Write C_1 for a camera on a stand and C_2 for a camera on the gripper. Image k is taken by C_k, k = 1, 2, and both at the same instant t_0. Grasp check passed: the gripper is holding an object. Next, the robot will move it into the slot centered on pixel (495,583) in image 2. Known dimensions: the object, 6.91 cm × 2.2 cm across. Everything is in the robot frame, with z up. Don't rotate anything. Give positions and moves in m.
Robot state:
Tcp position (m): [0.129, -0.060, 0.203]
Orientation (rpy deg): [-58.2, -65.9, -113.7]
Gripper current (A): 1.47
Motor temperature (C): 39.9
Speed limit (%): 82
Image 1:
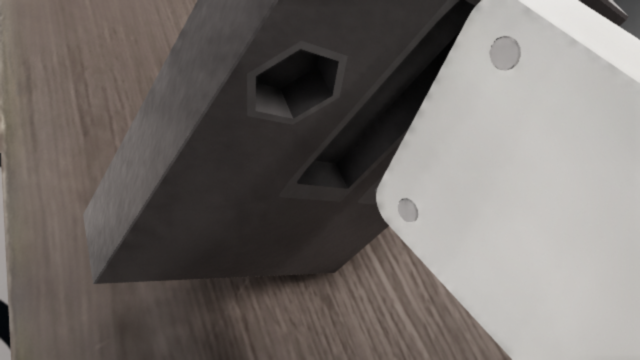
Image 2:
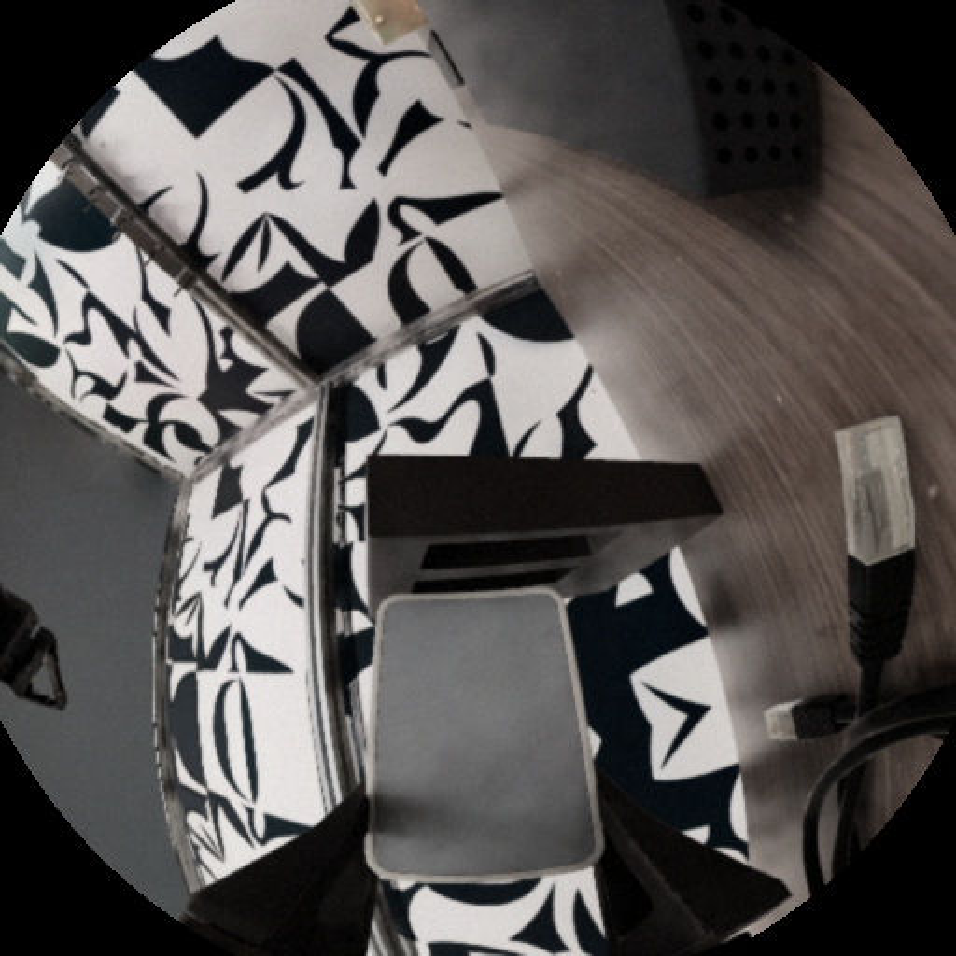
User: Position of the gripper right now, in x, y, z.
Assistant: [0.129, -0.060, 0.203]
